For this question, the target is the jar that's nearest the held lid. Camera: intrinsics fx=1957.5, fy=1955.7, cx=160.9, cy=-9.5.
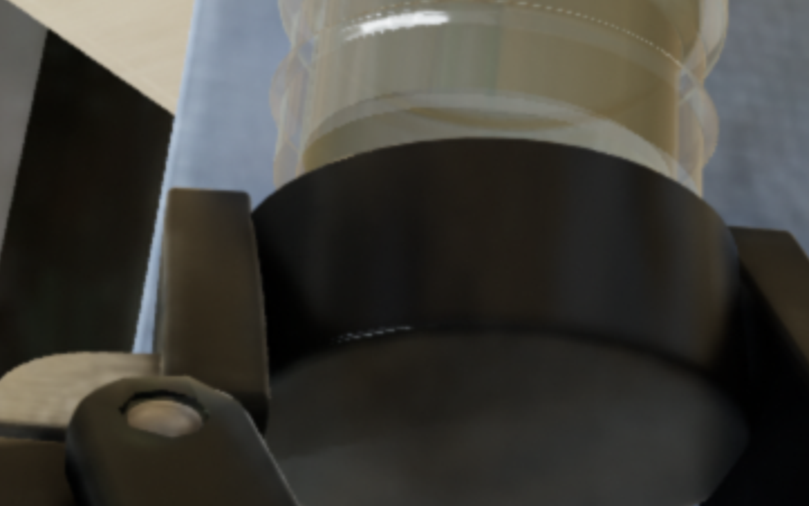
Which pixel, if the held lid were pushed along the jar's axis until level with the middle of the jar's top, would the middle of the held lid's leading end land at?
(485, 189)

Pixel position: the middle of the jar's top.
(482, 199)

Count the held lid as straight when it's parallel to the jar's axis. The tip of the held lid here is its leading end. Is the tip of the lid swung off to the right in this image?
No.

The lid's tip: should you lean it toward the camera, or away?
toward

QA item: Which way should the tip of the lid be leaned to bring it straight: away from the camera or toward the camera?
The tip should be leaned 5° toward the camera.

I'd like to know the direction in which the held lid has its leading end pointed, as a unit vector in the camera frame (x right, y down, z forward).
[0.07, -0.79, 0.60]

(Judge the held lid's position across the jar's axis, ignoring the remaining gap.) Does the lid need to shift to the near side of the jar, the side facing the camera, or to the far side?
far

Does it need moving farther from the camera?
Yes.

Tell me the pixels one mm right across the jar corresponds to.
11.8

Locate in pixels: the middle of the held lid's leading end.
(479, 271)

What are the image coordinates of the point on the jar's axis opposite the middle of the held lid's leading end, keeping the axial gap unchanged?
(475, 280)
